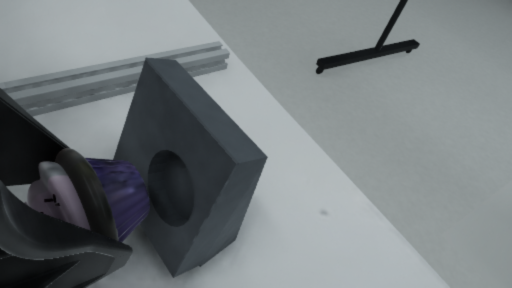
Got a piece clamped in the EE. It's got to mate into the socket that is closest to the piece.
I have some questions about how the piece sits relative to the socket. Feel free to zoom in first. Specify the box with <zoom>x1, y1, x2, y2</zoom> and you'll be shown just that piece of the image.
<zoom>10, 48, 250, 288</zoom>
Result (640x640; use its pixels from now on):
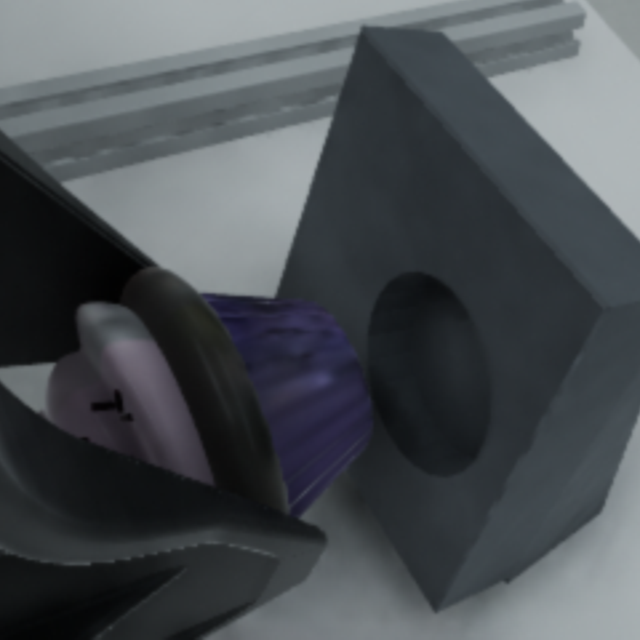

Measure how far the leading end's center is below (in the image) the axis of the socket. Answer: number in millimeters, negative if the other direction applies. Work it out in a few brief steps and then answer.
Leading end at [338, 373], socket at [424, 374]
Gap along the axis ≈ 16.3 mm
Pushed straight in, it lands at [412, 356]
Its miss has a component of 20.5 px toward the top of the picture
Scale that way ≈ 5.02 px/mm
Offset = 20.5 / 5.02 = 4.1 mm
=> -4.1

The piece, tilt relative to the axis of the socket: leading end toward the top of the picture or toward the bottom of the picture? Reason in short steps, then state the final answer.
Leading end at [338, 373]
30 mm back along its center line: [168, 439]
If it were straight, that would be at [170, 411]
The difference has a component of 27.0 px toward the bottom of the picture
At about 6.07 px/mm, that's 27.0 / 6.07 = 4.4 mm
Its back end leans asin(4.4 / 30) = 8° that way, so its leading end points toward the top of the picture
=> up

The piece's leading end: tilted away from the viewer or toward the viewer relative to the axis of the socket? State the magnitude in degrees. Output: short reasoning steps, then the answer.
If it were straight, the piece would be seen about 61° from end-on
It's seen about 72° from end-on
Its back end leans 72 - 61 = 11° away from the viewer, so its leading end points toward the viewer
=> toward, 11°

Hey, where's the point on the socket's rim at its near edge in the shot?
[487, 360]

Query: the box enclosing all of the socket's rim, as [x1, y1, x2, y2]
[367, 271, 491, 477]

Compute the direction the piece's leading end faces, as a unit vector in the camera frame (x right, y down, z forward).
[0.73, -0.29, 0.61]

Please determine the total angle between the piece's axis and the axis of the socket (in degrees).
14°
